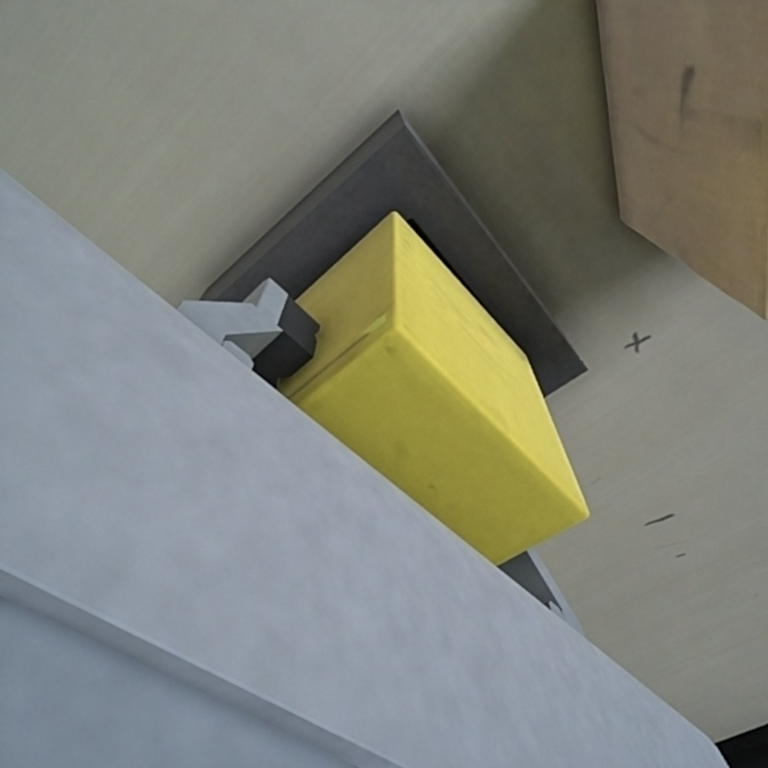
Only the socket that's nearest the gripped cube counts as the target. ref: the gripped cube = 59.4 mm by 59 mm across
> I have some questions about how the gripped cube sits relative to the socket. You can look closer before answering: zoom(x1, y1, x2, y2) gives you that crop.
zoom(230, 130, 700, 600)
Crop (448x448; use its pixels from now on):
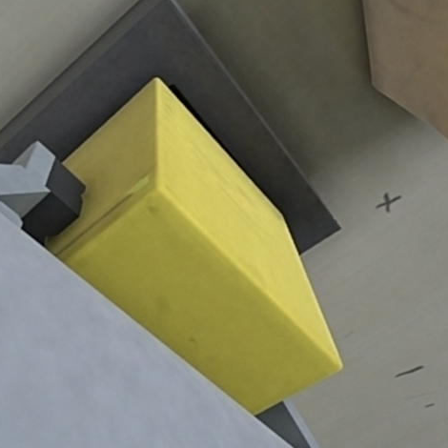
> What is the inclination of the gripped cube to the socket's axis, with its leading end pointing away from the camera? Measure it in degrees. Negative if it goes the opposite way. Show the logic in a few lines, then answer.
If it were straight, the gripped cube would be seen about 29° from end-on
It's seen about 30° from end-on
Its rear end leans 30 - 29 = 1° farther from the camera, so its leading end points closer to the camera
Final answer: -1
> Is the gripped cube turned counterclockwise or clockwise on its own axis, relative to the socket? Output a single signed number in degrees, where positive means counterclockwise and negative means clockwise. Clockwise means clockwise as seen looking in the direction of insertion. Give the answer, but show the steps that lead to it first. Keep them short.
Across its leading end, its midline runs from (84, 262) to (224, 150)
Matched to the socket, that would run from (81, 259) to (227, 153)
So it's rolled about 3° counterclockwise
Final answer: 3
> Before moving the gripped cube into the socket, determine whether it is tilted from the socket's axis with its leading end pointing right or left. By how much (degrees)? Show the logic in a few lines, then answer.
Leading end at (149, 210)
50 mm back along its center line: (148, 319)
If it were straight, that would be at (154, 315)
The difference has a component of 7.1 px left
At about 4.34 px/mm, that's 7.1 / 4.34 = 1.6 mm
Its rear end leans asin(1.6 / 50) = 2° that way, so its leading end points right
Final answer: Right, 2°
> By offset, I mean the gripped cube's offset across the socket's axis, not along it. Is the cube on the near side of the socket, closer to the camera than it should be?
Yes
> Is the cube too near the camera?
Yes
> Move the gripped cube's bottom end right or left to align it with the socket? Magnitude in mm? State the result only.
Right, 2.6 mm
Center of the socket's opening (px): (158, 215)
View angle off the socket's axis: 29°
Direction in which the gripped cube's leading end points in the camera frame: [0.01, -0.56, 0.83]
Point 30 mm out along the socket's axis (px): (162, 268)
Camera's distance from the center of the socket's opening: 16.8 cm
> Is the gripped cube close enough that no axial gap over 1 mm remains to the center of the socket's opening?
No
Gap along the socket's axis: 5.7 mm
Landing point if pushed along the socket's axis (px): (149, 201)
